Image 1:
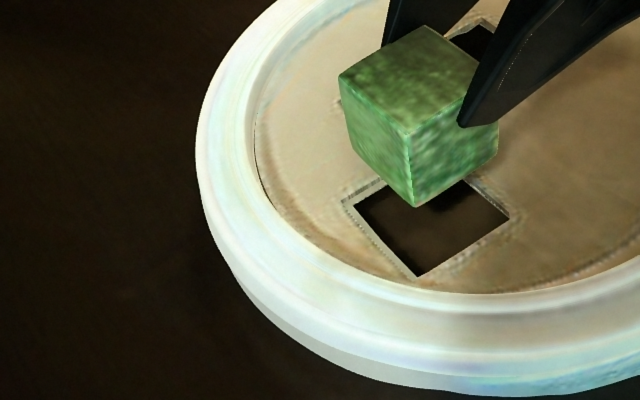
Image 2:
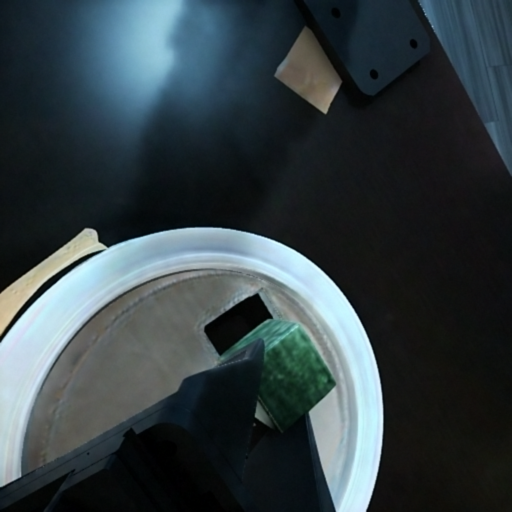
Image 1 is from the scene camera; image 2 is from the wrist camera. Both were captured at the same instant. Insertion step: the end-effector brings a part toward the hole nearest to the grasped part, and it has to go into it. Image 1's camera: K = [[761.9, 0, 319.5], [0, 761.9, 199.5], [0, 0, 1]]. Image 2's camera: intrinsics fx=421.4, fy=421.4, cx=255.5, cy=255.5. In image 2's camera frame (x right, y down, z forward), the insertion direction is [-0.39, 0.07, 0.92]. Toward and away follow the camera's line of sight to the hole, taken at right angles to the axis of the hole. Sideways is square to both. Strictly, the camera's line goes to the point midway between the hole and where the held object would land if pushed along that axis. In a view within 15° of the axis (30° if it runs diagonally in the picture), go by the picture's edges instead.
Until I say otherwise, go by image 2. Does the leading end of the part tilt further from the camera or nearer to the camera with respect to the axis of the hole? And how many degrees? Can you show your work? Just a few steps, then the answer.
If it were straight, the part would be seen about 26° from end-on
It's seen about 25° from end-on
Its rear end leans 26 - 25 = 1° nearer to the camera, so its leading end points further from the camera
So: Further, 1°
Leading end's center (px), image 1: (423, 152)
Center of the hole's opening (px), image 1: (423, 209)
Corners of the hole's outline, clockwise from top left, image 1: (337, 202), (431, 144), (514, 216), (413, 284)
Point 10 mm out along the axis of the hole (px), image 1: (420, 186)
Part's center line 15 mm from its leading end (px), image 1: (419, 114)
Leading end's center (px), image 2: (260, 365)
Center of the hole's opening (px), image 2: (252, 339)
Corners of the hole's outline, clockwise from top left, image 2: (201, 328), (261, 285), (299, 349), (243, 395)
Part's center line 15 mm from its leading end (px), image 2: (275, 371)
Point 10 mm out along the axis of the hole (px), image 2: (261, 341)
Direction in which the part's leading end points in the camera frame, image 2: [-0.38, 0.09, 0.92]
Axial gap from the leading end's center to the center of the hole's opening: 13.0 mm
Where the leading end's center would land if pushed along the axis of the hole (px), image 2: (249, 360)
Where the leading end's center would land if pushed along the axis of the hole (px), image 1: (426, 182)
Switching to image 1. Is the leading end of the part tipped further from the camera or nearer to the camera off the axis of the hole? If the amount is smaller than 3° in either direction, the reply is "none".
none
